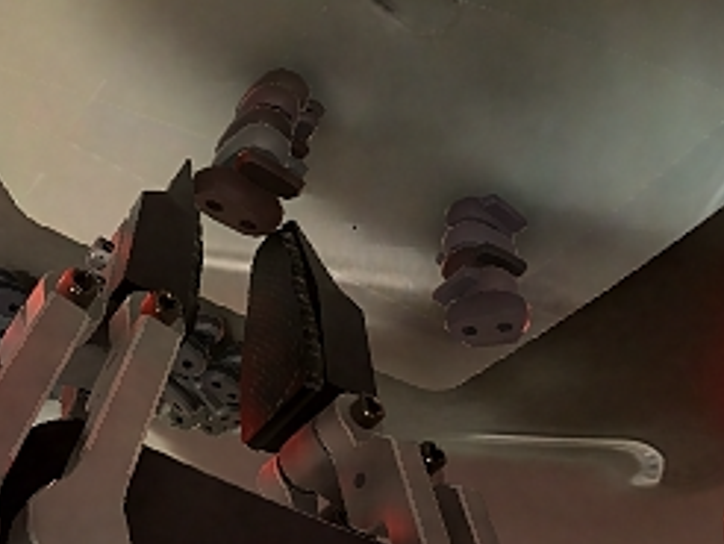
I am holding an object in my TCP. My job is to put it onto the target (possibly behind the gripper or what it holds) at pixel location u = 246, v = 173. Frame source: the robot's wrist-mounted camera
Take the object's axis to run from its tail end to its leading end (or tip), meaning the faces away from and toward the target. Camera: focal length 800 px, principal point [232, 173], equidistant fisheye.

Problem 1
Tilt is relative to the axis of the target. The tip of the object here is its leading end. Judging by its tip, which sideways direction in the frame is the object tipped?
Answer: Right

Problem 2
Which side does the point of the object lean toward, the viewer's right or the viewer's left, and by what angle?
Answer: The viewer's right, 4.6°

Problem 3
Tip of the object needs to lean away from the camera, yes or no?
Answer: Yes

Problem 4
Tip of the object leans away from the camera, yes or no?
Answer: No

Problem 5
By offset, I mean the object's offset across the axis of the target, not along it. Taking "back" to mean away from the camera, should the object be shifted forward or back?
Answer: forward

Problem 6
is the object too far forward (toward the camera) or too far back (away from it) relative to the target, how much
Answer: too far back, 2.4 mm
